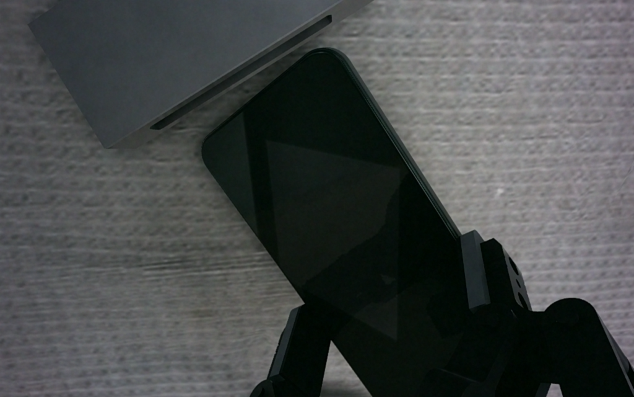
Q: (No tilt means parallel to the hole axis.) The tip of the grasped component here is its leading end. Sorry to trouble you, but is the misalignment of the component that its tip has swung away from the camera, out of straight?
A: No
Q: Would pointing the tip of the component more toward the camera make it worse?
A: Yes
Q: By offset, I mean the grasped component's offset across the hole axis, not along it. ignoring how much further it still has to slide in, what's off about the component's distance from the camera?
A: it's too far
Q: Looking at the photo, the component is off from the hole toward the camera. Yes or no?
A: No
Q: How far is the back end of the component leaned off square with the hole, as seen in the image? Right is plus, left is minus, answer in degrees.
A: 5°
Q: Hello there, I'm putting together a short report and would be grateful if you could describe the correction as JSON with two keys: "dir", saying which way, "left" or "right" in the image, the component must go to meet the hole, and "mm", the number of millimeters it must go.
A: {"dir": "left", "mm": 1}
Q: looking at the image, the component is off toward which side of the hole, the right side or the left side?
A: the right side
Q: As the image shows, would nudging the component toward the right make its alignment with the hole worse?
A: Yes
